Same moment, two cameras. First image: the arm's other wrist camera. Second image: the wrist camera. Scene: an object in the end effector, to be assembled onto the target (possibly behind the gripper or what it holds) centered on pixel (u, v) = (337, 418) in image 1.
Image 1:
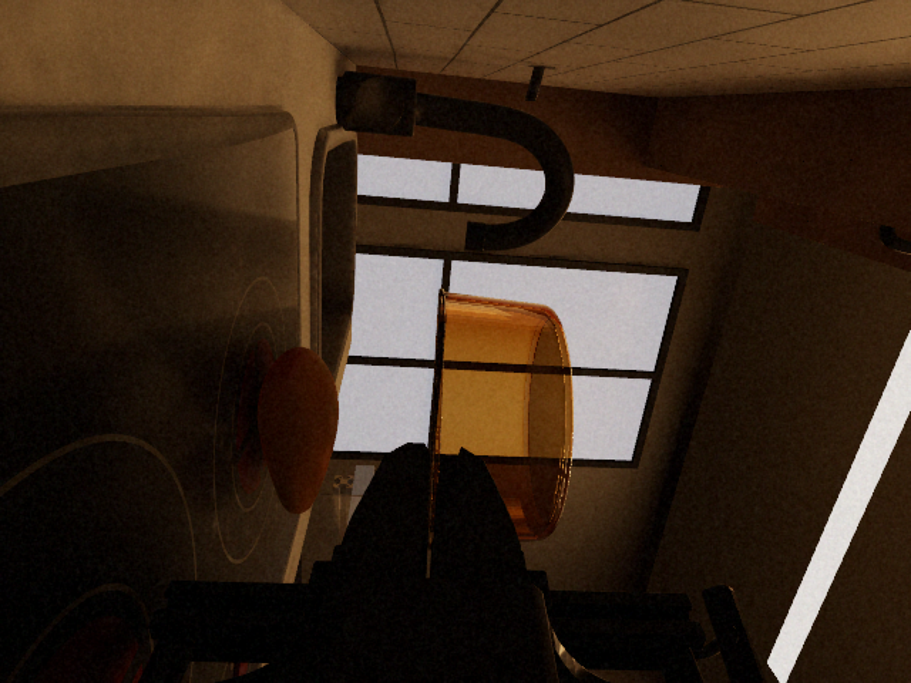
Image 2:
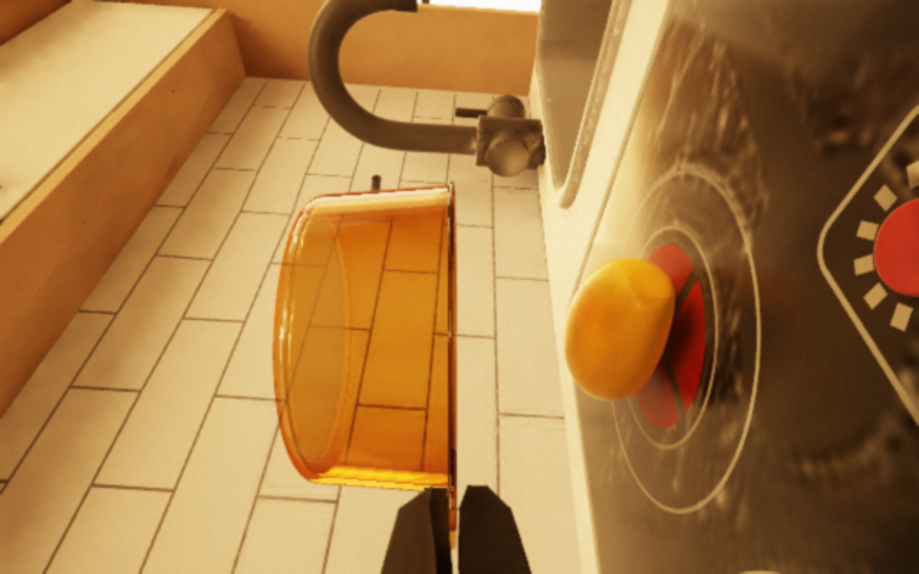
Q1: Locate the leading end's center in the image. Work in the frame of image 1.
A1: [433, 415]
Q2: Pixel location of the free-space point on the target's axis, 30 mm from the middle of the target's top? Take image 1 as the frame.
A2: [427, 421]
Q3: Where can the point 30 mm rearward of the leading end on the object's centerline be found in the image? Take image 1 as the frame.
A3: [522, 418]
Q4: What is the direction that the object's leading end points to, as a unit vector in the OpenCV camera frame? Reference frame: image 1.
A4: [-1.00, -0.04, -0.04]
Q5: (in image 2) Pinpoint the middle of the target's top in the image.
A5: [568, 331]
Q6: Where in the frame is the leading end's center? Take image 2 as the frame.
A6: [454, 334]
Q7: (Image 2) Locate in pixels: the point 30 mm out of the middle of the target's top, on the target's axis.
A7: [461, 324]
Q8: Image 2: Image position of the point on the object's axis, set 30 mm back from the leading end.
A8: [347, 335]
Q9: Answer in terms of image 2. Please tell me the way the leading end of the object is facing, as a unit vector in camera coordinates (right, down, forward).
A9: [1.00, 0.00, 0.02]
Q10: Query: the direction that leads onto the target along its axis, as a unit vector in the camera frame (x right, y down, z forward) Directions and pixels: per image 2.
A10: [1.00, 0.06, 0.01]
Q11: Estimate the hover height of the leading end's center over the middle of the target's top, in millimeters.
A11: 31.7 mm
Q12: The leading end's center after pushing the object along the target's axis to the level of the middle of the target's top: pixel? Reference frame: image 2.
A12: [566, 341]
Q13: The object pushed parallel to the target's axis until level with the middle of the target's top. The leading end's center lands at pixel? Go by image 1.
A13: [337, 411]
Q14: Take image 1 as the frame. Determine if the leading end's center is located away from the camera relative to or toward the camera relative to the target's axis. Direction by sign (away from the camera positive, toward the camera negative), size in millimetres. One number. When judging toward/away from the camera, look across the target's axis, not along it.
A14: -2.6
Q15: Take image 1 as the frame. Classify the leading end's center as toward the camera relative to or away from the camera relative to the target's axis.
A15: toward
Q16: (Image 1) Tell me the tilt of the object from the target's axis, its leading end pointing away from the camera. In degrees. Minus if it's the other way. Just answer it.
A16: 4
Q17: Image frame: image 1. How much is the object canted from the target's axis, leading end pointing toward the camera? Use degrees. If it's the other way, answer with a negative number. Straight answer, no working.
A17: -4
